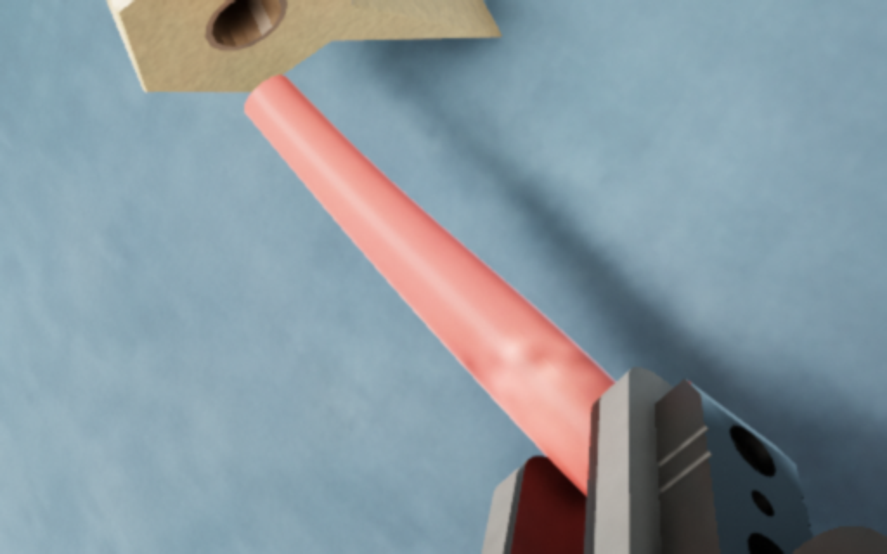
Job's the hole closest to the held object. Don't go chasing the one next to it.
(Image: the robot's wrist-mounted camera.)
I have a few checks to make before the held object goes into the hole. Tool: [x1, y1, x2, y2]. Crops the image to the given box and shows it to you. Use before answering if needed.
[110, 0, 570, 460]
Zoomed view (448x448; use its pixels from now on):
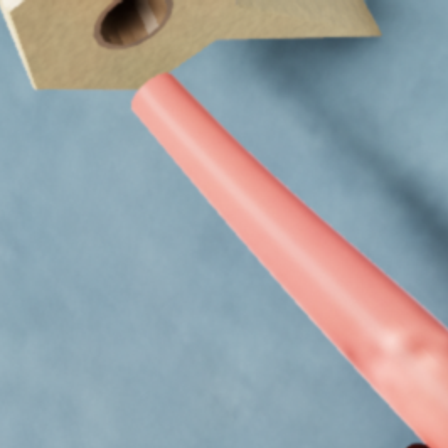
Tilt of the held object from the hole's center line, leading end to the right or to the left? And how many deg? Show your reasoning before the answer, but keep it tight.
Leading end at x=152, y=92
50 mm back along its center line: x=380, y=339
If it were straight, that would be at x=290, y=394
The difference has a component of 106.2 px to the right
At about 7.33 px/mm, that's 106.2 / 7.33 = 14.5 mm
Its tail end leans asin(14.5 / 50) = 17° that way, so its leading end points to the left
Answer: 17° left
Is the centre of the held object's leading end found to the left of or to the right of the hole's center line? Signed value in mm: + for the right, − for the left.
-2.0
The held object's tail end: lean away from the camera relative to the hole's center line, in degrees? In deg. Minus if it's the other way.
5
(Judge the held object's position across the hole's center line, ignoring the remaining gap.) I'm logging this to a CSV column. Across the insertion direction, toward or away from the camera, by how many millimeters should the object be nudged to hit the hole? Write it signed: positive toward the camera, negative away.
3.4
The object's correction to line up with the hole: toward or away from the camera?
Toward
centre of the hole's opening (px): x=133, y=19
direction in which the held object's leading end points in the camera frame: [-0.67, -0.72, 0.17]
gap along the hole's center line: 10.4 mm
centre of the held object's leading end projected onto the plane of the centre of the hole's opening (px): x=126, y=37
